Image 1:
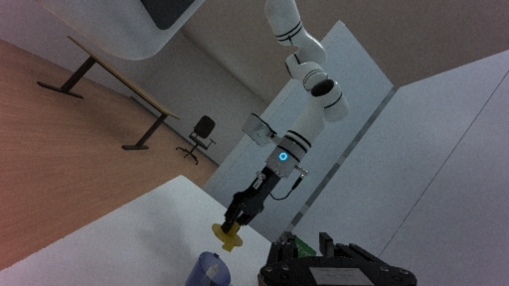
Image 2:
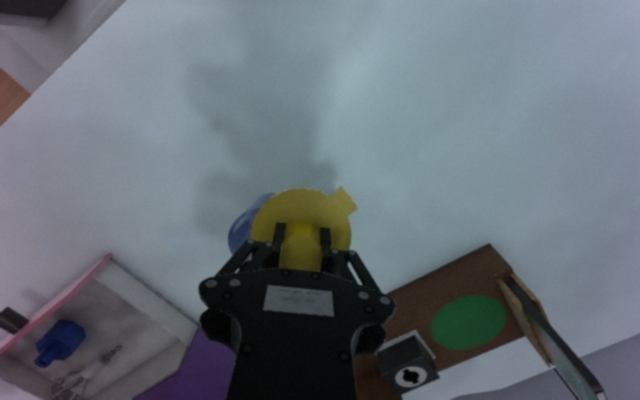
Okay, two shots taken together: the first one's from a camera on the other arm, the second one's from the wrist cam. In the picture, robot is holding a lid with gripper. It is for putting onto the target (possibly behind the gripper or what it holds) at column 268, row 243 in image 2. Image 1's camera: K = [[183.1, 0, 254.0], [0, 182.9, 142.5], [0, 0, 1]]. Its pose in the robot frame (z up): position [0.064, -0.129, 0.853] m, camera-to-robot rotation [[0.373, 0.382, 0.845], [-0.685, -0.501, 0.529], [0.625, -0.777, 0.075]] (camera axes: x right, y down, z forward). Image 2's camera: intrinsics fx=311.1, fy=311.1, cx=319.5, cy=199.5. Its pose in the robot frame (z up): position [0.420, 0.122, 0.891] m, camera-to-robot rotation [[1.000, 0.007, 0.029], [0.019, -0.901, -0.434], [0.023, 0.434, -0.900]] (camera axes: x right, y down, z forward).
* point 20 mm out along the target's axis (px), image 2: x=265, y=257
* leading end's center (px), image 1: x=224, y=239

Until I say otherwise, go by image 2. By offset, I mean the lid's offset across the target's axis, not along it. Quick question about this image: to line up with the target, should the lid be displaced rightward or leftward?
It should be displaced leftward.

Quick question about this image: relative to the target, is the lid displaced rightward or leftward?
It's displaced rightward.
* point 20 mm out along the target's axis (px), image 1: x=222, y=257
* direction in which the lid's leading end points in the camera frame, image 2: [-0.04, -0.27, 0.96]

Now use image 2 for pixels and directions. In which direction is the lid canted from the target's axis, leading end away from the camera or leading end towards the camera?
away

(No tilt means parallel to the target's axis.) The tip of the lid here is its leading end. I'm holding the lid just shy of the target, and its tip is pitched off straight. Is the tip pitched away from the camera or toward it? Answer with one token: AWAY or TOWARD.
AWAY
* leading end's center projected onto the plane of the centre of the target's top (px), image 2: x=302, y=212
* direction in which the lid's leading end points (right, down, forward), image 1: [-0.50, 0.85, -0.18]
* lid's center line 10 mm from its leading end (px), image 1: x=227, y=234
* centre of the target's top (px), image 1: x=215, y=267

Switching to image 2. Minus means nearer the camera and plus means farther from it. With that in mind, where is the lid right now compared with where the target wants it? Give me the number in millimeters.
-33 mm
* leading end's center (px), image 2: x=301, y=231
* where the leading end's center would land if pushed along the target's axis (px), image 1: x=215, y=251
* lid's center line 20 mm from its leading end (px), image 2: x=301, y=242
